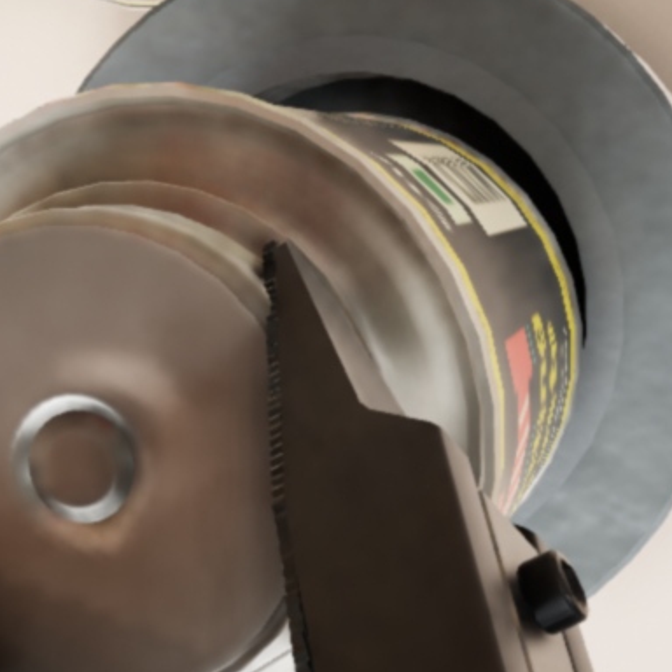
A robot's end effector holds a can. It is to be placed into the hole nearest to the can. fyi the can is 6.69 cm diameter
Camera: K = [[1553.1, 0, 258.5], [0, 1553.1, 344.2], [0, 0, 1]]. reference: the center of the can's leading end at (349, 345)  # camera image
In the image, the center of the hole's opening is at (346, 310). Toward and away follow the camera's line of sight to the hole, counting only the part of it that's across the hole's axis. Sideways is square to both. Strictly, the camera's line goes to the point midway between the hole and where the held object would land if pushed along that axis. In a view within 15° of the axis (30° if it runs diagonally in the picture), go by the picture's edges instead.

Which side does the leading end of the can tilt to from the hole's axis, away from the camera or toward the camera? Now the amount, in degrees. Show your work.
If it were straight, the can would be seen about 16° from end-on
It's seen about 15° from end-on
Its rear end leans 16 - 15 = 1° toward the camera, so its leading end points away from the camera
Final answer: 1 deg away

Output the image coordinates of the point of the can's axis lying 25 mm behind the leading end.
(303, 365)

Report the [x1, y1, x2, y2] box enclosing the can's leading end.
[134, 112, 583, 570]

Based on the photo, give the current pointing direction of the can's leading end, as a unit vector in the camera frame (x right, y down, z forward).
[0.29, -0.11, 0.95]

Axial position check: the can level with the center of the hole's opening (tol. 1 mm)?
yes

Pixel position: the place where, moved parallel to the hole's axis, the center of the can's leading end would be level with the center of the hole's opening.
(350, 344)
